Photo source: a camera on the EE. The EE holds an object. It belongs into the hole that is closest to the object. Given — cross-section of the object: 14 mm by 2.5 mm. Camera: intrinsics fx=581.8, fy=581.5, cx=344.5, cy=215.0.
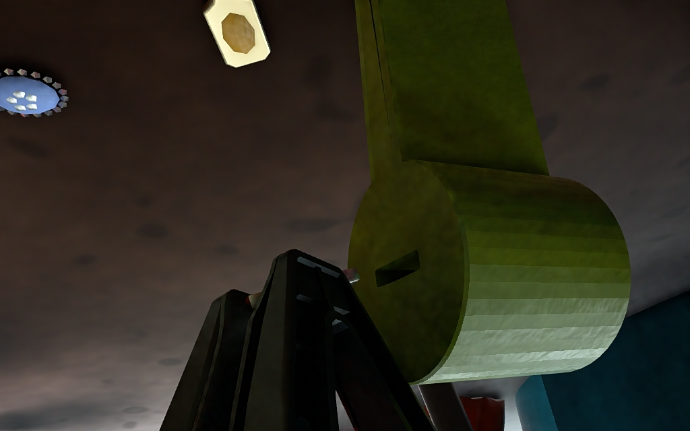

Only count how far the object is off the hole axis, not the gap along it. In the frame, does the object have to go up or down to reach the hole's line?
It has to go up in the frame.
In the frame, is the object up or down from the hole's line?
It's down from the line in the frame.
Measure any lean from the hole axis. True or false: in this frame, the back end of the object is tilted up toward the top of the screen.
False
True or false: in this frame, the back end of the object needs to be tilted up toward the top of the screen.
True
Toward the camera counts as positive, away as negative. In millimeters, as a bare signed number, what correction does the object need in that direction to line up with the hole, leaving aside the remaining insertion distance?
1.7
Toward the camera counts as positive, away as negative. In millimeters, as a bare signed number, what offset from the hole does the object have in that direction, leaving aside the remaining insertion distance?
-1.7
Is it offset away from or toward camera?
Away
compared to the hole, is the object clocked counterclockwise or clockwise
counterclockwise
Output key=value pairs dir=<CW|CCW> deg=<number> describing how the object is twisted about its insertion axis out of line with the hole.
dir=CCW deg=6
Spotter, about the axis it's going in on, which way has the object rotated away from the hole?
Counterclockwise
